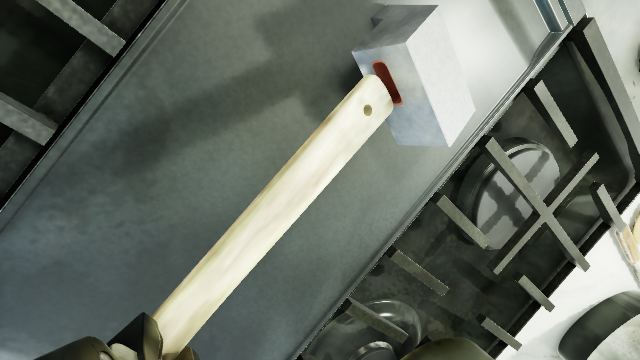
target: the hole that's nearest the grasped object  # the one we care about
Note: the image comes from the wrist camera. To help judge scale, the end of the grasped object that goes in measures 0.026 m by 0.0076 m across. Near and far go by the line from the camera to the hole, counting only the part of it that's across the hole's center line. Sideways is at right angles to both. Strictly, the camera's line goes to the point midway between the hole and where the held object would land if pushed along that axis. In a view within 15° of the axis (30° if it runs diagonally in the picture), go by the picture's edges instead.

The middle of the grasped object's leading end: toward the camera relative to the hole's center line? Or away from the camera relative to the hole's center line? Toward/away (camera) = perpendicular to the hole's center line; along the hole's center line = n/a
Away
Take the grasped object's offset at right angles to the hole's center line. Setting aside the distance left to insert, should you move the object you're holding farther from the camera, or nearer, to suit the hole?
Nearer
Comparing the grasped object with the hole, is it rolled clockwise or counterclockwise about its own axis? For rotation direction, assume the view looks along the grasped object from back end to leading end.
Counterclockwise
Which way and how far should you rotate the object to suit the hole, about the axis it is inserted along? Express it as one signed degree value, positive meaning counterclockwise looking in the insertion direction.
-6°
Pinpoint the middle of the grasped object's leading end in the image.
(382, 89)
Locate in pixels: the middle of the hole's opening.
(387, 83)
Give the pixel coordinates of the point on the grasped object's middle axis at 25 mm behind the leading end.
(358, 117)
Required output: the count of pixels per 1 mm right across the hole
1.8
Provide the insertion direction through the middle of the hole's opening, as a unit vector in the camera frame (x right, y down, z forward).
[0.59, -0.69, 0.41]
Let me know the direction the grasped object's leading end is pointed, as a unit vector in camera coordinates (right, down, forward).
[0.59, -0.70, 0.42]
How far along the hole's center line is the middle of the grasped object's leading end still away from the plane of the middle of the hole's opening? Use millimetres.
3.2 mm
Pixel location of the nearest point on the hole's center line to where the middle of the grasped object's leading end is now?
(384, 87)
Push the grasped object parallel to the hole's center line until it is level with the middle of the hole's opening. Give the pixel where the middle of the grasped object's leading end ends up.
(385, 85)
